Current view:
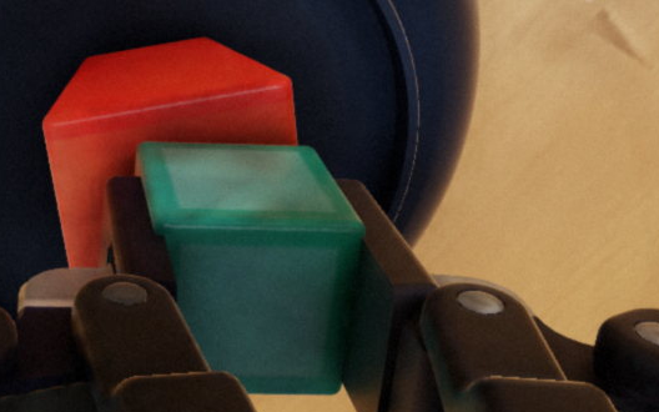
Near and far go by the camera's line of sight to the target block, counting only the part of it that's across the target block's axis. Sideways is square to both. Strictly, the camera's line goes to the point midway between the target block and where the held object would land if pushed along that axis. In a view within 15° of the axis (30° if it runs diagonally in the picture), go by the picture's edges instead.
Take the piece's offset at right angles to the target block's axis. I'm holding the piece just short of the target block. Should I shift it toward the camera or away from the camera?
I should shift it toward the camera.
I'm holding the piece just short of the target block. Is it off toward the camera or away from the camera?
It's off away from the camera.
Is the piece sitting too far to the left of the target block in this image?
No
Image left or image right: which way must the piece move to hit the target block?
Image left
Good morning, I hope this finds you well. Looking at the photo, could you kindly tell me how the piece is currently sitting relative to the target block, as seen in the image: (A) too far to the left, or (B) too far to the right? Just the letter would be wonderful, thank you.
B
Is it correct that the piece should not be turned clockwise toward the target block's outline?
Yes
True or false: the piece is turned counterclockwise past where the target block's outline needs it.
False
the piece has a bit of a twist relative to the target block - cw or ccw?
cw
